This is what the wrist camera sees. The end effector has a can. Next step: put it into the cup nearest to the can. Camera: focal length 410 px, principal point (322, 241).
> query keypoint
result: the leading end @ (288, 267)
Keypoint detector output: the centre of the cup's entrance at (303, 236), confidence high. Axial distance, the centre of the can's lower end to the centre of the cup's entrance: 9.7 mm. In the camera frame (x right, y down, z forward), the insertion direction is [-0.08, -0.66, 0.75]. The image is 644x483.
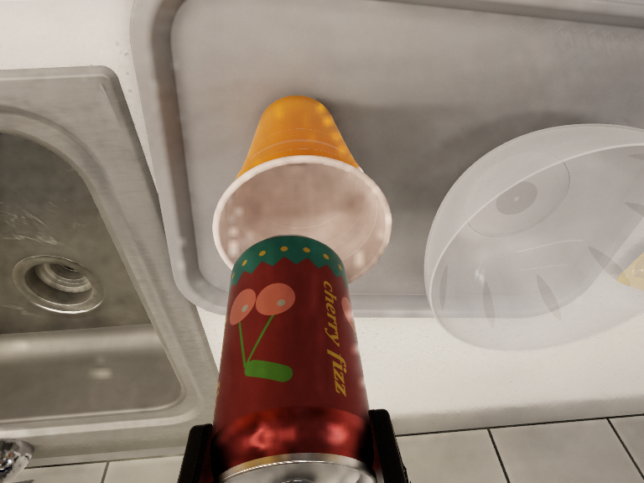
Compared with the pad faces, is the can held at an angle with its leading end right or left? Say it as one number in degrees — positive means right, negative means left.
0
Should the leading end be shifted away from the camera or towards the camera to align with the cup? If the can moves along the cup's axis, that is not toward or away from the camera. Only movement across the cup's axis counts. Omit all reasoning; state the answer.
Towards
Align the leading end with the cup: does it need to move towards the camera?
Yes
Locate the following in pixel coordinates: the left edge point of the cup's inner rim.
(219, 239)
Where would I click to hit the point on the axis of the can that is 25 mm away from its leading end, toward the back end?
(289, 305)
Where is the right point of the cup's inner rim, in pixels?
(385, 232)
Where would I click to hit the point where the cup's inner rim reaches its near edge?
(301, 163)
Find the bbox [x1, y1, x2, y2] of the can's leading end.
[242, 232, 334, 297]
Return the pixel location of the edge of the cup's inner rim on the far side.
(305, 292)
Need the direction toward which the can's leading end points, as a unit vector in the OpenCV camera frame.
[-0.08, -0.66, 0.75]
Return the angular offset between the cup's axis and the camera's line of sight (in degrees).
40°
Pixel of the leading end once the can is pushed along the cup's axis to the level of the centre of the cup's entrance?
(288, 254)
